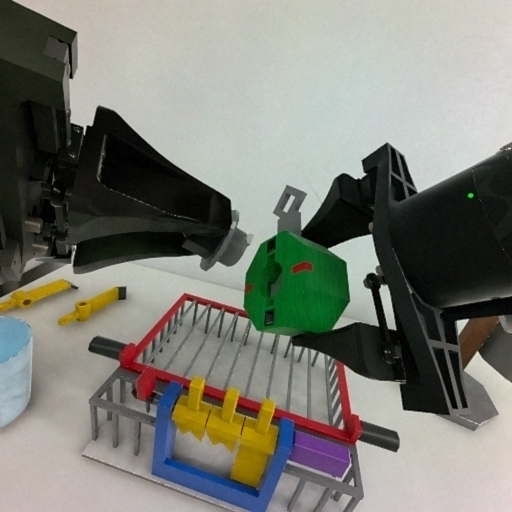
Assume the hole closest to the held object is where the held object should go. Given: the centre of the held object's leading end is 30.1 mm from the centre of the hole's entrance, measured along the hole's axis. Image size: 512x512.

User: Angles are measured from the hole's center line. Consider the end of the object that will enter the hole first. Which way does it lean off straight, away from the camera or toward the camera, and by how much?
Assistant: Toward the camera, 9°

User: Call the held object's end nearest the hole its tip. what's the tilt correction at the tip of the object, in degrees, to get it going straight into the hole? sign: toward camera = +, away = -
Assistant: -9°

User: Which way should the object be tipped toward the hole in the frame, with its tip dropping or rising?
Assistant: rising

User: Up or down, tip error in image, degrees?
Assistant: Down 11°

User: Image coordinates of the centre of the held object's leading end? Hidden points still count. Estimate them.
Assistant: [239, 251]

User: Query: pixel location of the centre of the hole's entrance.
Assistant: [270, 279]

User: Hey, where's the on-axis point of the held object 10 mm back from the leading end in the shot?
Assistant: [225, 243]

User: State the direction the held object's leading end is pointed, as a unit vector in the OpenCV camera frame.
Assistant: [0.81, 0.47, 0.35]

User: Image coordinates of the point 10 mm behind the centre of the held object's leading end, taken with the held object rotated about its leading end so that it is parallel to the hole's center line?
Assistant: [225, 246]

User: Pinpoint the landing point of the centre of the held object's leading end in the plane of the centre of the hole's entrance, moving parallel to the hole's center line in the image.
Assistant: [277, 263]

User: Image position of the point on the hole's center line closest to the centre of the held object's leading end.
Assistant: [232, 268]
